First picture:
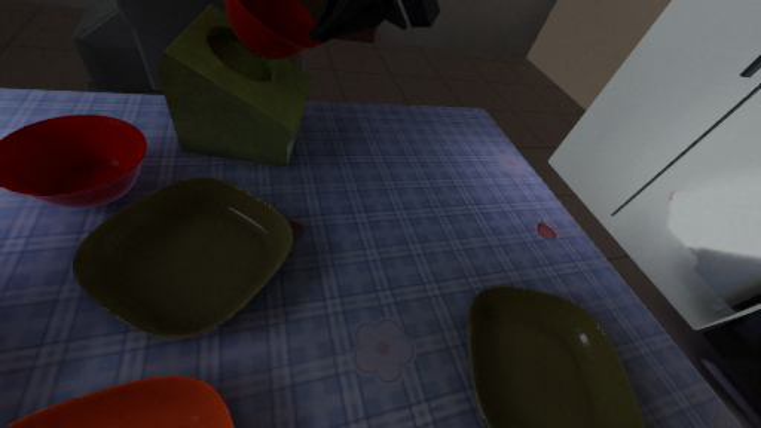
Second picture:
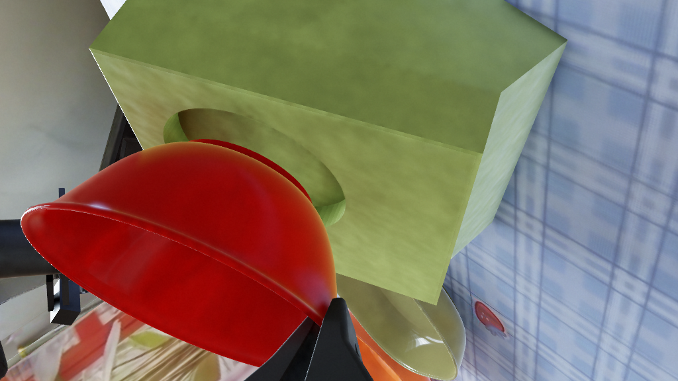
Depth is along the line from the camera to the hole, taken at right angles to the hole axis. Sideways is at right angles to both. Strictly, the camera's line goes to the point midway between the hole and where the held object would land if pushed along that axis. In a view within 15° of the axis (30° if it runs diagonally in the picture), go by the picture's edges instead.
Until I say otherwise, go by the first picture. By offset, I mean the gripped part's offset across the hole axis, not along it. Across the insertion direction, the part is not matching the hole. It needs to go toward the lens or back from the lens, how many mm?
Toward the lens, 16.0 mm.

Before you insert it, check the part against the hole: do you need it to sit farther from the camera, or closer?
Closer

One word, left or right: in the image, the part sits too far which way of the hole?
right

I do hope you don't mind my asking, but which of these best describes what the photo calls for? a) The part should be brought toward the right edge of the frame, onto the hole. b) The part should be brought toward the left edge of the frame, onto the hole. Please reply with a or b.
b

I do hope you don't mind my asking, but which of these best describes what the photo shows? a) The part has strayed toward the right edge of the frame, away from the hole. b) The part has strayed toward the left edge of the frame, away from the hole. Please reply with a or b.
a
